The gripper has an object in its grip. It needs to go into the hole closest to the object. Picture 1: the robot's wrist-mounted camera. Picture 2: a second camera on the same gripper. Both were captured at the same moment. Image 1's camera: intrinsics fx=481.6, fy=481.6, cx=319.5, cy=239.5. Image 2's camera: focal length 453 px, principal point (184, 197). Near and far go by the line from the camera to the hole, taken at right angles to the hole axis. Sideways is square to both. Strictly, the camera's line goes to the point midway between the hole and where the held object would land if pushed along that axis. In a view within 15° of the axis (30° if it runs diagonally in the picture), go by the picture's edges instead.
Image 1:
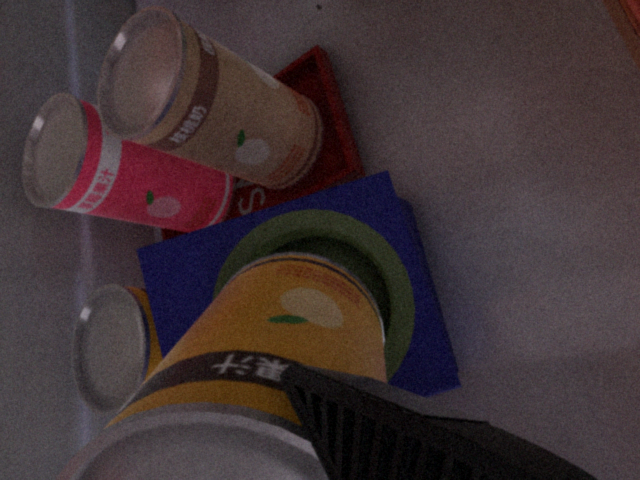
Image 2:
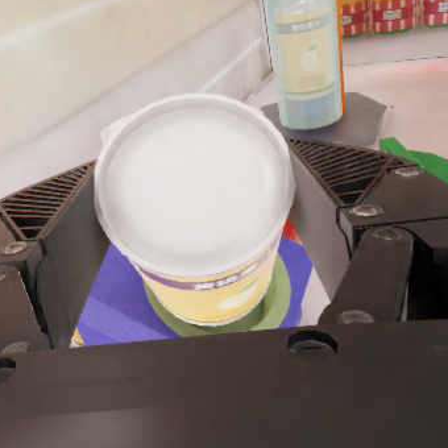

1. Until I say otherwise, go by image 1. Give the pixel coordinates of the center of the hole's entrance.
(311, 309)

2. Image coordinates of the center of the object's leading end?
(296, 336)

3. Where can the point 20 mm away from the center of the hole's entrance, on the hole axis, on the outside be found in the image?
(306, 308)

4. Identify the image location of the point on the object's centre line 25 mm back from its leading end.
(284, 371)

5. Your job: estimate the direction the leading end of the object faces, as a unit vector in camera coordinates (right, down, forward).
[0.09, -0.23, 0.97]

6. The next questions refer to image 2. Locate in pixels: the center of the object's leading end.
(209, 261)

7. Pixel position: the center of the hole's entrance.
(217, 275)

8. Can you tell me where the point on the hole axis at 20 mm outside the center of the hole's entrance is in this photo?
(226, 255)

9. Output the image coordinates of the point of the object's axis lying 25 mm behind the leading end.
(206, 246)

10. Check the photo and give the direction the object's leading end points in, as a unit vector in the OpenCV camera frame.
[0.11, 0.41, 0.91]

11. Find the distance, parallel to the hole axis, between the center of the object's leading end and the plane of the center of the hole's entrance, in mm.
20 mm

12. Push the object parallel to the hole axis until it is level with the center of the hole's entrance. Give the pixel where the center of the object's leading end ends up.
(201, 281)

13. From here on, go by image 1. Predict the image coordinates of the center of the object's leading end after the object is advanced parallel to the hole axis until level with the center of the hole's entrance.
(302, 333)

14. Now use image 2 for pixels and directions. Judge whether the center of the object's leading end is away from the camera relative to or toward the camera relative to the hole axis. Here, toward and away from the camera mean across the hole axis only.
toward

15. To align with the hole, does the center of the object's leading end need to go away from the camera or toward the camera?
away

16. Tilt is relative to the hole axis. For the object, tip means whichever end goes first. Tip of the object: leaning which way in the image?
Right

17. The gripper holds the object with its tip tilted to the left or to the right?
The tip is tilted to the right.

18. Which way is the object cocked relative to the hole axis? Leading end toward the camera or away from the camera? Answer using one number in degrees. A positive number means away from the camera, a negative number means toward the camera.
20.5

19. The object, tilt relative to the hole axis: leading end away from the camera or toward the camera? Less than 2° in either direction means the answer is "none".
away
